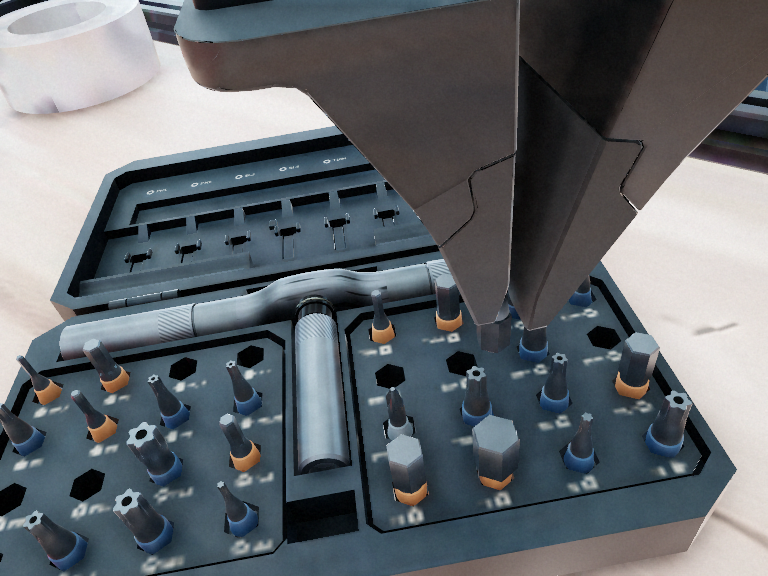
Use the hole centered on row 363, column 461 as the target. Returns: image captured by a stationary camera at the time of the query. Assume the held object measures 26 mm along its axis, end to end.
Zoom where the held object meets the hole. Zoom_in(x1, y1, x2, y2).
zoom_in(390, 280, 540, 430)
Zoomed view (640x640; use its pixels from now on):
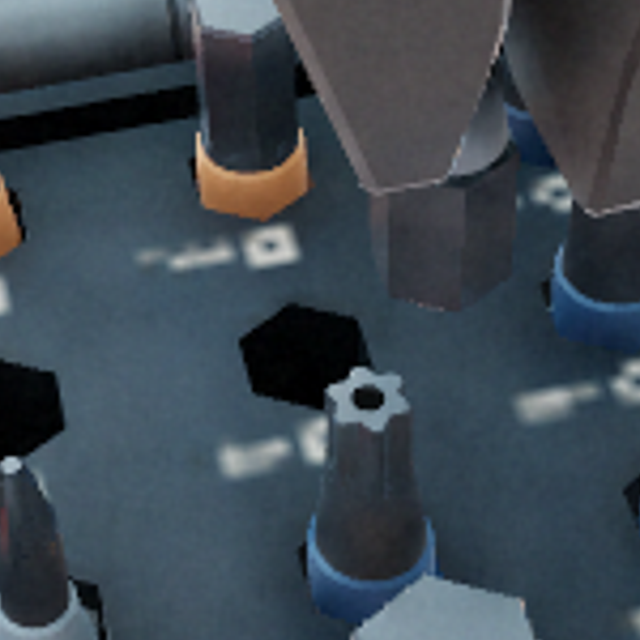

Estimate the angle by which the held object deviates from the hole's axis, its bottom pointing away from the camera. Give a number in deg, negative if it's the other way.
0

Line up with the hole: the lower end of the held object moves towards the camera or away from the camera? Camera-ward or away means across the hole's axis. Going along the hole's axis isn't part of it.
Away

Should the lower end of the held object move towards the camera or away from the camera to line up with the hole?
Away

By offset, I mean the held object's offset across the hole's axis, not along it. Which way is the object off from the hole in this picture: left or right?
right

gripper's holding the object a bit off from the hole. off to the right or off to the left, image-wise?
to the right
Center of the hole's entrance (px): (306, 355)
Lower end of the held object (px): (439, 267)
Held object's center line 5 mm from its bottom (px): (441, 199)
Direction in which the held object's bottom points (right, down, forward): [0.10, 0.74, 0.67]
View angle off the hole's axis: 40°
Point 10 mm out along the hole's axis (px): (301, 238)
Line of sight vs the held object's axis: 42°
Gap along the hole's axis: 0.016 m
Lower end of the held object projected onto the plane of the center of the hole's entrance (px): (437, 461)
